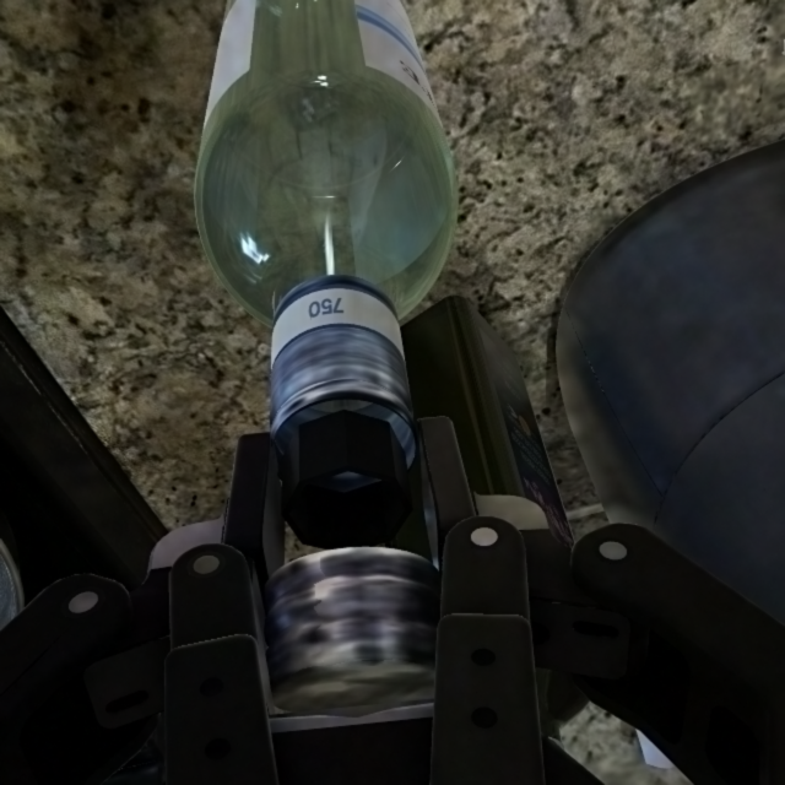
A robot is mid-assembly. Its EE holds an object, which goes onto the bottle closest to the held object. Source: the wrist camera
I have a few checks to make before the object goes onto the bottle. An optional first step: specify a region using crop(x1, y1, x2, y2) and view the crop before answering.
crop(150, 310, 530, 690)
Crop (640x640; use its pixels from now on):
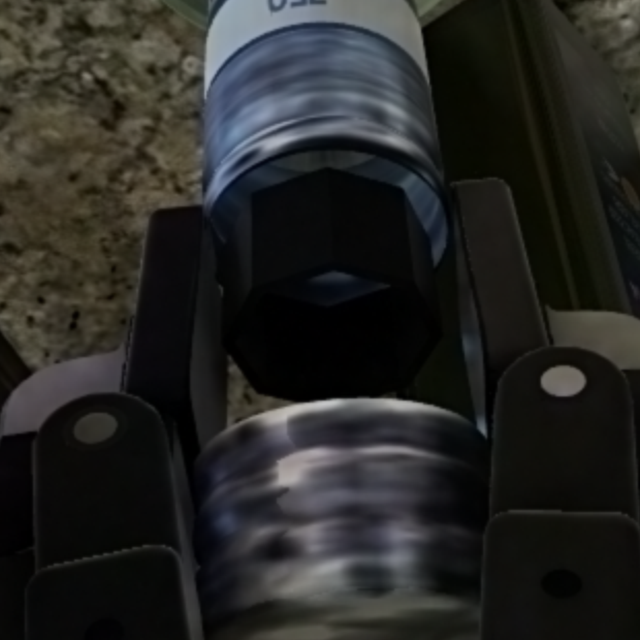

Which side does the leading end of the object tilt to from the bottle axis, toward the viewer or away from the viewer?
toward

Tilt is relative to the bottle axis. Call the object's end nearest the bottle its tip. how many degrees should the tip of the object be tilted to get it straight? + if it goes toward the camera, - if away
-15°

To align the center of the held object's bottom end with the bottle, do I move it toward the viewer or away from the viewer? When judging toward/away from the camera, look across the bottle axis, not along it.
away

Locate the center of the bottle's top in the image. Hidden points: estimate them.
x=333, y=338

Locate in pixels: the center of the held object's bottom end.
x=342, y=458

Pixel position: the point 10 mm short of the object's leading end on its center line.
x=348, y=557

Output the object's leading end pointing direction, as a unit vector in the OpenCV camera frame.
[-0.08, -0.82, 0.56]

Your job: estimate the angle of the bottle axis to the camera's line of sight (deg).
48

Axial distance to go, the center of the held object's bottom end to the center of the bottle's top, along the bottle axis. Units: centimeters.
1.81 cm

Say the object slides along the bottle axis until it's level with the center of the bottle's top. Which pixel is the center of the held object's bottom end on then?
x=333, y=323

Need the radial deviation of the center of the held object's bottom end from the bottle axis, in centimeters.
0.25
